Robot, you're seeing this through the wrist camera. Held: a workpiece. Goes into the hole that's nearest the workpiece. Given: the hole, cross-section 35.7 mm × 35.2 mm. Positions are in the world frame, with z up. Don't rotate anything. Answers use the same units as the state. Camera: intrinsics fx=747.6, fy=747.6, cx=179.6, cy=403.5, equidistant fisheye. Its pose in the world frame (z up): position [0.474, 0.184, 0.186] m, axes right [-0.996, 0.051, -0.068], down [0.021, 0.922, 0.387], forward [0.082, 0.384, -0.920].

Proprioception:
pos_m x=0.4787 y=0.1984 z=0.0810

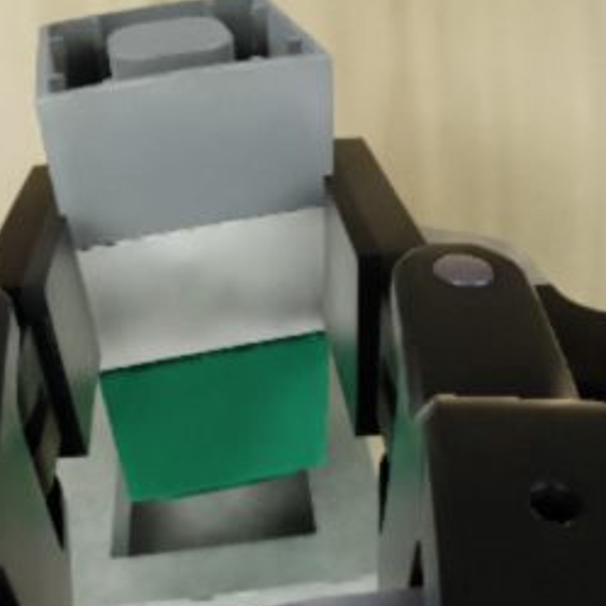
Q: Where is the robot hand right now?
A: x=0.4787 y=0.1984 z=0.0810
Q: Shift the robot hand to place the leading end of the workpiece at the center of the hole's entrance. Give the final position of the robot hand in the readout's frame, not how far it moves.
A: x=0.4797 y=0.2056 z=0.0801
